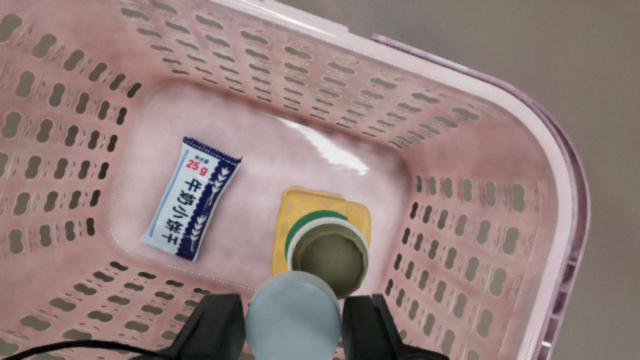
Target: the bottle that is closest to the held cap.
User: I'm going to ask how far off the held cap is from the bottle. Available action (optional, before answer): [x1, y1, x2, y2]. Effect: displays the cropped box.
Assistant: [170, 90, 440, 360]
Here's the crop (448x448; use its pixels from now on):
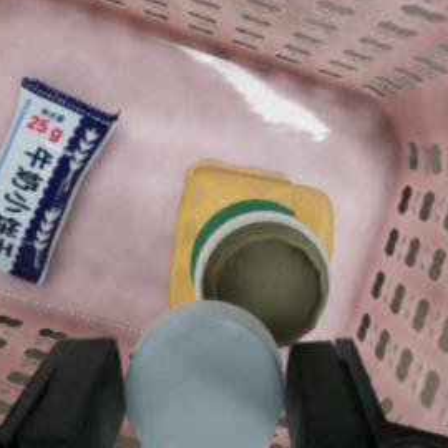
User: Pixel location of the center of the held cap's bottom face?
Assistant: (206, 376)
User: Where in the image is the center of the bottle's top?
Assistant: (269, 291)
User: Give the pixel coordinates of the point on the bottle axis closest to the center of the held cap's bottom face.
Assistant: (277, 308)
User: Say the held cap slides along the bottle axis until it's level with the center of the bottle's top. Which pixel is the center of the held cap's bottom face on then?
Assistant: (205, 352)
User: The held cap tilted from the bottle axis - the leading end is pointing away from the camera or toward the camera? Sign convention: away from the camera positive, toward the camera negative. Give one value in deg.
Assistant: 2.8
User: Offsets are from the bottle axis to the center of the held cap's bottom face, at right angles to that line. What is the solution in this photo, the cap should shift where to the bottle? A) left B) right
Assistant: B
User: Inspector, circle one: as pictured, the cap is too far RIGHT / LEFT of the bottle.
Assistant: Left
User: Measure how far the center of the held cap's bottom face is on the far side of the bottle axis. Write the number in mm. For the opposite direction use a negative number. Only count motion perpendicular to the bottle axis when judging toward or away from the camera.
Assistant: 12.5
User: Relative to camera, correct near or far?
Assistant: Near
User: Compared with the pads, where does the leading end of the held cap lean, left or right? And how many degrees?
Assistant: Left, 0.5 deg
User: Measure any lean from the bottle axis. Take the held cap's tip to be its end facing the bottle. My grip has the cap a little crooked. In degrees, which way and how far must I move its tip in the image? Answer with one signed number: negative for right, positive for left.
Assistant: 3.2°
